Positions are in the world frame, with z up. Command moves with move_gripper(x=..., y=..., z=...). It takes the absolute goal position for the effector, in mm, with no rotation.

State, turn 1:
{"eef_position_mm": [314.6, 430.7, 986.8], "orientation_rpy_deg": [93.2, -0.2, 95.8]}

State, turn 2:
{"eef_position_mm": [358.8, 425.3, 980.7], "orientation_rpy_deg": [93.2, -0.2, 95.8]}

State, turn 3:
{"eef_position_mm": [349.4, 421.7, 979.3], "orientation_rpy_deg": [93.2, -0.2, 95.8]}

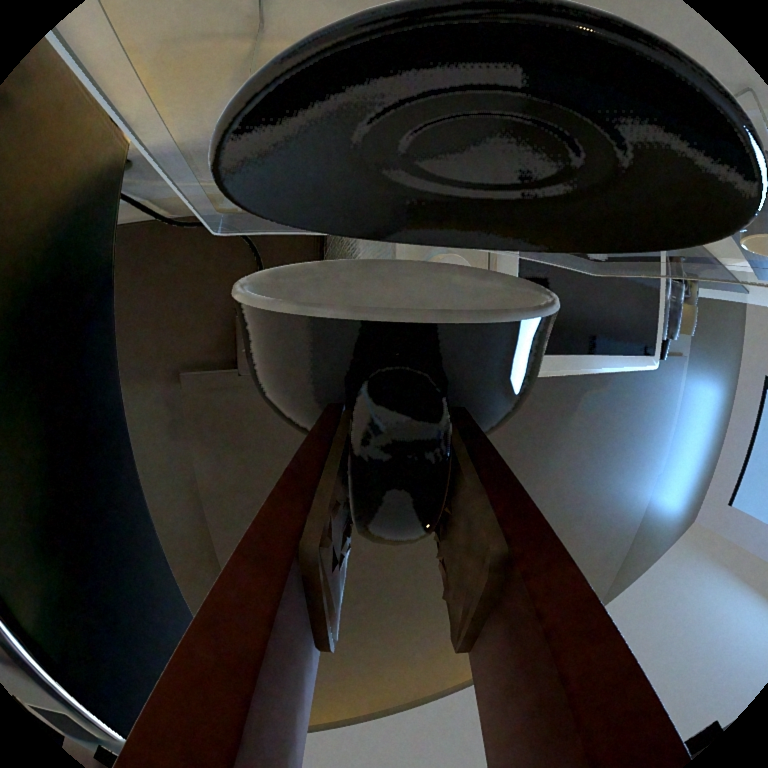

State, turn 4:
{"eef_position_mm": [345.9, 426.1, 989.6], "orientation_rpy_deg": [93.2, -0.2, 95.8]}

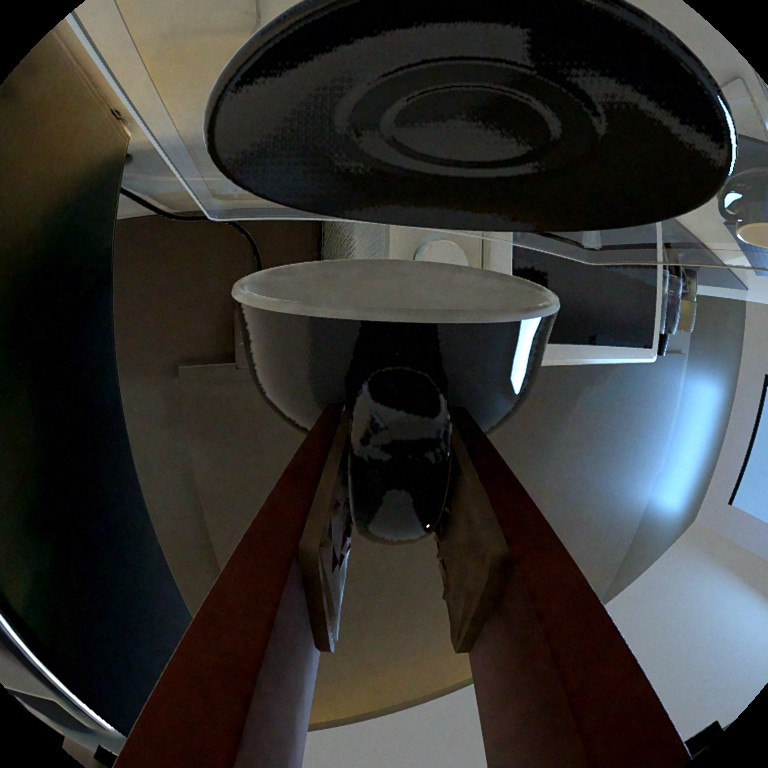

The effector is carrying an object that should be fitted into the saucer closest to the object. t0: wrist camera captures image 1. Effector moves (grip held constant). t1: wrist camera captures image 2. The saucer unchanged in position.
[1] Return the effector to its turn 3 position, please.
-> move_gripper(x=349.4, y=421.7, z=979.3)

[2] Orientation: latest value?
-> [93.2, -0.2, 95.8]

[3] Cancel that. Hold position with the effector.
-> move_gripper(x=345.9, y=426.1, z=989.6)
